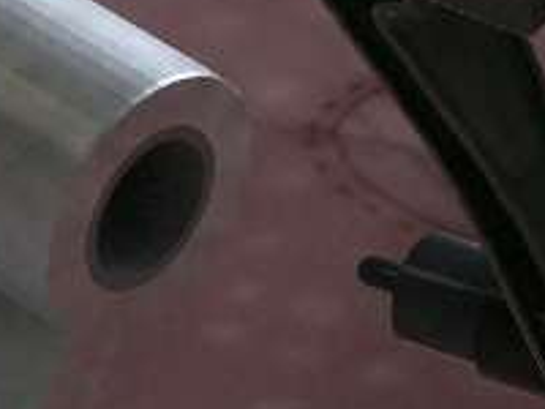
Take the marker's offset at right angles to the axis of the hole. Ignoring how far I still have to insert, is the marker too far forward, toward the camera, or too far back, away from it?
It's too far back.
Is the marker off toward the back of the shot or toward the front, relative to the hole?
Toward the back
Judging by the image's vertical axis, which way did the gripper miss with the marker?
Up
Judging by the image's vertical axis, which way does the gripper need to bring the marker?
Down
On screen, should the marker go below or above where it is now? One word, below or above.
below
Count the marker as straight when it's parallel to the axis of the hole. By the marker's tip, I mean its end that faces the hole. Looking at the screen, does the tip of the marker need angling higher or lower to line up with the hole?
Higher
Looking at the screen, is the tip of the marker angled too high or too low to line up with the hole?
Too low
